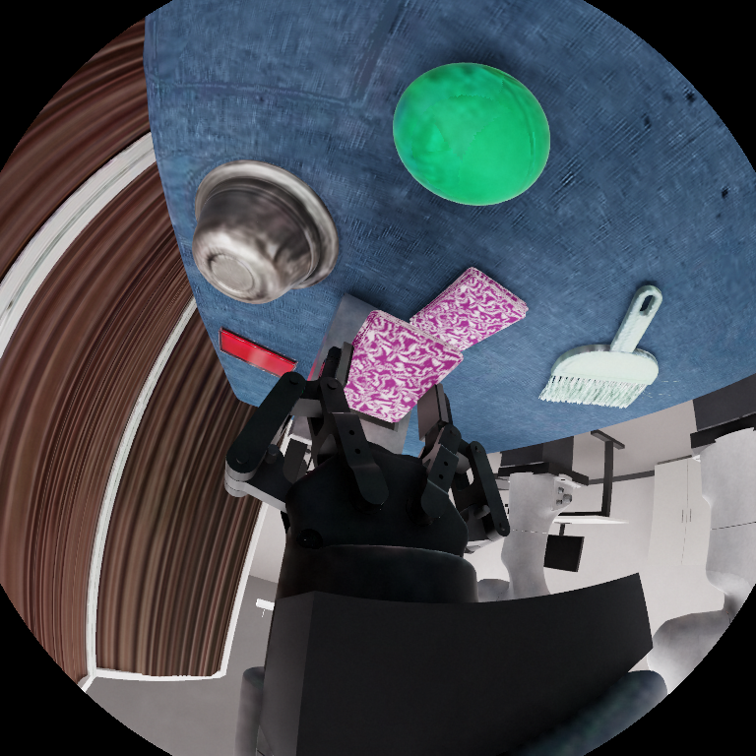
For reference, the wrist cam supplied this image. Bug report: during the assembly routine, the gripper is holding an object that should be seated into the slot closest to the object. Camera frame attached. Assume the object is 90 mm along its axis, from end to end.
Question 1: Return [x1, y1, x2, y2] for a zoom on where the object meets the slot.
[290, 280, 460, 450]
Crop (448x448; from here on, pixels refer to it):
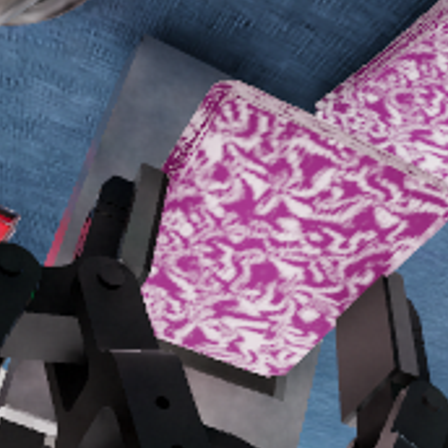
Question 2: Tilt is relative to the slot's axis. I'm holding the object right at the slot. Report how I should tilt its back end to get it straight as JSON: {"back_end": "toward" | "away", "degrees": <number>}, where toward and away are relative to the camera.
{"back_end": "toward", "degrees": 10}
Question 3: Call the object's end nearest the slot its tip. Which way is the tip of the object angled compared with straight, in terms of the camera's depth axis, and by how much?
Toward the camera, 10°
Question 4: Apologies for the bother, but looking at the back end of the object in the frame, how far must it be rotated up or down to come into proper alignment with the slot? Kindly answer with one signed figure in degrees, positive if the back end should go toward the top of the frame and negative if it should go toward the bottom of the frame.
-15°
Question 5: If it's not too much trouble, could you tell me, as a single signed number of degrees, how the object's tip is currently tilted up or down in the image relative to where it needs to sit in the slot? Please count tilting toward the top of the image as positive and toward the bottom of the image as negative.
-15°
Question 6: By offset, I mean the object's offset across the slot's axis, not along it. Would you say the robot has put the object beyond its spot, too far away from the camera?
No
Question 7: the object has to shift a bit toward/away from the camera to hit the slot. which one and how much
away, 1.4 mm
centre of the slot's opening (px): (184, 349)
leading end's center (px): (181, 340)
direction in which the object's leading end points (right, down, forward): [-0.44, 0.55, 0.71]
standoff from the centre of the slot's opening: 4.2 mm
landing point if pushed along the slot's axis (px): (176, 342)
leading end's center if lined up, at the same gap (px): (189, 347)
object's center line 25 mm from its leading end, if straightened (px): (218, 322)
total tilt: 18 deg
